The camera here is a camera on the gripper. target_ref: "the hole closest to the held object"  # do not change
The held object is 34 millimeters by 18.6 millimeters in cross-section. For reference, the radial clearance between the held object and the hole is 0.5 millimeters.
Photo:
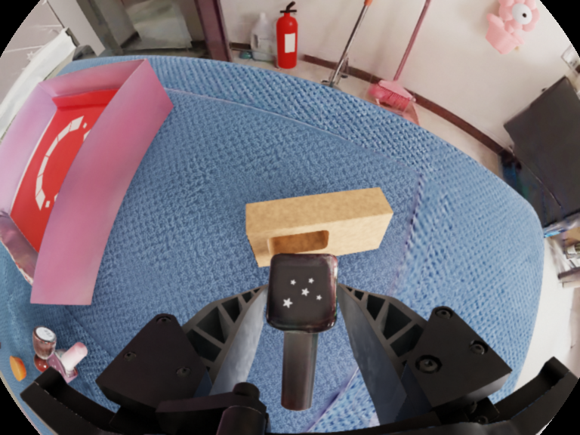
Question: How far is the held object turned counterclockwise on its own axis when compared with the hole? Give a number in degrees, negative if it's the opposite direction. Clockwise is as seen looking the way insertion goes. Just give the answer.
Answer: 8

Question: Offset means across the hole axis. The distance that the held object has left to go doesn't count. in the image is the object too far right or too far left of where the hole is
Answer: too far right

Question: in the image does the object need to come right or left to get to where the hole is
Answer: left

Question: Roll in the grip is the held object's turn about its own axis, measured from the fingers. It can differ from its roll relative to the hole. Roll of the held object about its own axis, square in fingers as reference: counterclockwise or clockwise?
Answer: Counterclockwise

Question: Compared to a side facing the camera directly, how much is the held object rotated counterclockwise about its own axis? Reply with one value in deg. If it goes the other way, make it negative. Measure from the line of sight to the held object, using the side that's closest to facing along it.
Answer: 8

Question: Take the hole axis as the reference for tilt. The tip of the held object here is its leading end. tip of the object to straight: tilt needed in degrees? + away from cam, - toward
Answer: +14°

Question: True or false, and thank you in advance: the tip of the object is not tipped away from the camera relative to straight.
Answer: True

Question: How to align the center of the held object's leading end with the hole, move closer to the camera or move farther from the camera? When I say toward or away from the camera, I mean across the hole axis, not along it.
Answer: Farther

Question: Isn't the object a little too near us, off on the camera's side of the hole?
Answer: Yes

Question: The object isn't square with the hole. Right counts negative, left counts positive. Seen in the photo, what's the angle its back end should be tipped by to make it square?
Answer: -13°

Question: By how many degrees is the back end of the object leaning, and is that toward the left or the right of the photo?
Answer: 13°, toward the left.

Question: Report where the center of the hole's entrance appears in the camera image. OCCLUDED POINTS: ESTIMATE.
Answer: (298, 243)

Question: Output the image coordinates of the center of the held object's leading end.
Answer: (305, 258)

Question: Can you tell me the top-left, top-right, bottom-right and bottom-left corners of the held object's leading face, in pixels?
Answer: (270, 252), (336, 252), (336, 262), (279, 262)

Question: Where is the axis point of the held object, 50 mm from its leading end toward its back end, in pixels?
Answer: (299, 354)

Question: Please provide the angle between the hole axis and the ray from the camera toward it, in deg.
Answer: 57°

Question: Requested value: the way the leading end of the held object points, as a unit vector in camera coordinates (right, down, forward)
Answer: [0.06, -0.90, 0.43]

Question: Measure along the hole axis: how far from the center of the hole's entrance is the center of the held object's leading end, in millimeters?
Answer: 12 mm

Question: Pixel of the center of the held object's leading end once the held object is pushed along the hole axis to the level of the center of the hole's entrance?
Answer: (301, 239)

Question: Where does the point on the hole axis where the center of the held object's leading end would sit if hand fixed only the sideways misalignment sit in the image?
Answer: (301, 262)

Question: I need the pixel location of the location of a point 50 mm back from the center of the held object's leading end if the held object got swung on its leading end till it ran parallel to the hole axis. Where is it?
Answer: (323, 353)
